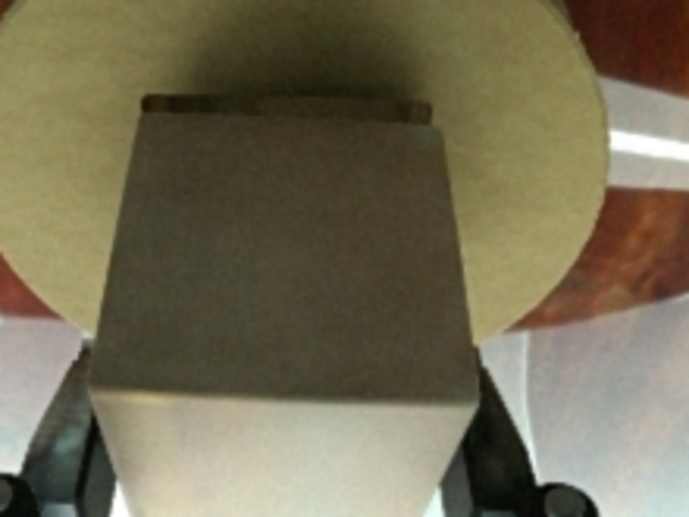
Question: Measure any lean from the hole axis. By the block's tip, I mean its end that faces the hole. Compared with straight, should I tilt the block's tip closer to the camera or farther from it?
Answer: Farther from the camera.

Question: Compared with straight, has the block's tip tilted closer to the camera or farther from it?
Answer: Closer to the camera.

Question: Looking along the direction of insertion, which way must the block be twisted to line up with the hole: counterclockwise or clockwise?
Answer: counterclockwise

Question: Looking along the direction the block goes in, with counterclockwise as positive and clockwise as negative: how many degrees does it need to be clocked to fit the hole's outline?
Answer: 2°

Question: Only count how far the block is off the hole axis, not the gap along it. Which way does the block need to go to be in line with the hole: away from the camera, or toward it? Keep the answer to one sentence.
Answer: It needs to go away from the camera.

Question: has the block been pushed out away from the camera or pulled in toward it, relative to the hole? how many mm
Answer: pulled in toward the camera, 3 mm

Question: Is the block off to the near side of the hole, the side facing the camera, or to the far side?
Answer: near
